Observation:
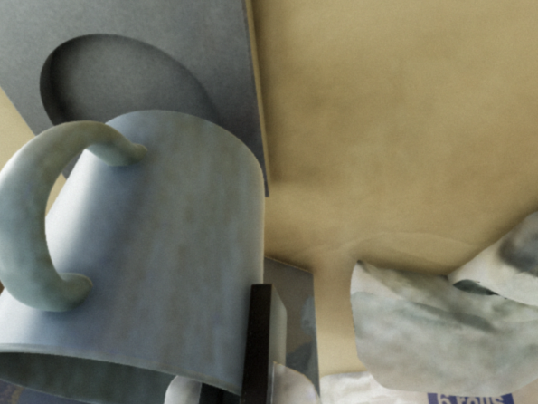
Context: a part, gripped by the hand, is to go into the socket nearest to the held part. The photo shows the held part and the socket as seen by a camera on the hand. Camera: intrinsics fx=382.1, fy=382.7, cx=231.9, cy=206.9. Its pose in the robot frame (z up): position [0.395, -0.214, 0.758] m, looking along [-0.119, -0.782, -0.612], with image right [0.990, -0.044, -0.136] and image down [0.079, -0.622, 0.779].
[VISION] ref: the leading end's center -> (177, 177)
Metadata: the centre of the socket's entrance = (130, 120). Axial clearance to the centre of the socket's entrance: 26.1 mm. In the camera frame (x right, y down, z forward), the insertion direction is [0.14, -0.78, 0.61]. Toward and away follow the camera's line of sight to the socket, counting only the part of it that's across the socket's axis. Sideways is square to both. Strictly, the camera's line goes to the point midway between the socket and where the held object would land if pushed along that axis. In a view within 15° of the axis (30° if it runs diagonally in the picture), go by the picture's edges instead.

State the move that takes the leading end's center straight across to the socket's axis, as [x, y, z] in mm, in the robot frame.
[-27.4, 9.4, 0.0]
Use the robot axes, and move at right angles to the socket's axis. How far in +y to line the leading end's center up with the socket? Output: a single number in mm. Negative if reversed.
9
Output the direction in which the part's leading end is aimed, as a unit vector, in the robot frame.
[-0.02, 0.05, -1.00]
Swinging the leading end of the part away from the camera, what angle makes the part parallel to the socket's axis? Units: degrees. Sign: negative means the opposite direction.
2
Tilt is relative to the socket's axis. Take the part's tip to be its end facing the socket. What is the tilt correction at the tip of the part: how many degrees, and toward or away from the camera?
2° away from the camera
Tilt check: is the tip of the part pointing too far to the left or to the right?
left
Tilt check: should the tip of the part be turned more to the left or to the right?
right
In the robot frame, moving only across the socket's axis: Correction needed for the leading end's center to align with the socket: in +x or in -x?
-x
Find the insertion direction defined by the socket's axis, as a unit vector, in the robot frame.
[0.00, 0.00, -1.00]
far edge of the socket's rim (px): (115, 172)
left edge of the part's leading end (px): (89, 145)
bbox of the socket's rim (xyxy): [39, 33, 218, 180]
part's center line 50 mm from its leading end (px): (150, 279)
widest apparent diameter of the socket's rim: 191 px
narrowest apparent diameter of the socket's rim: 130 px
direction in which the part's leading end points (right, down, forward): [0.12, -0.81, 0.58]
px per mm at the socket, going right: 2.2
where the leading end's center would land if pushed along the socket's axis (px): (189, 138)
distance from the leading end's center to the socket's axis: 29 mm
